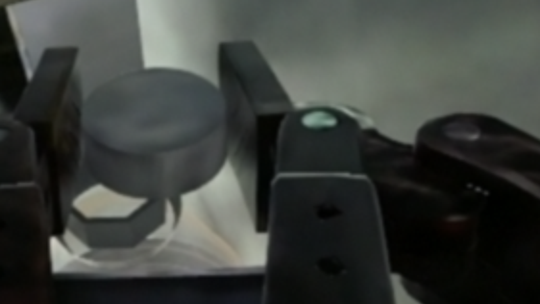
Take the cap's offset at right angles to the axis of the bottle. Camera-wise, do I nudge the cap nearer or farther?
nearer
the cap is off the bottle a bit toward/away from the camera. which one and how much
away, 2.5 mm
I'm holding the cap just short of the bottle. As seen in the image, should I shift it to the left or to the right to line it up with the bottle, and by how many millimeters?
To the left, 9.9 mm
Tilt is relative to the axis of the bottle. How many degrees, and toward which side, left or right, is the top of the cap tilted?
2 degrees, right
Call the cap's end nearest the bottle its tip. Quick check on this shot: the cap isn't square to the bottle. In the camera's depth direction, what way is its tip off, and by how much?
Toward the camera, 6°
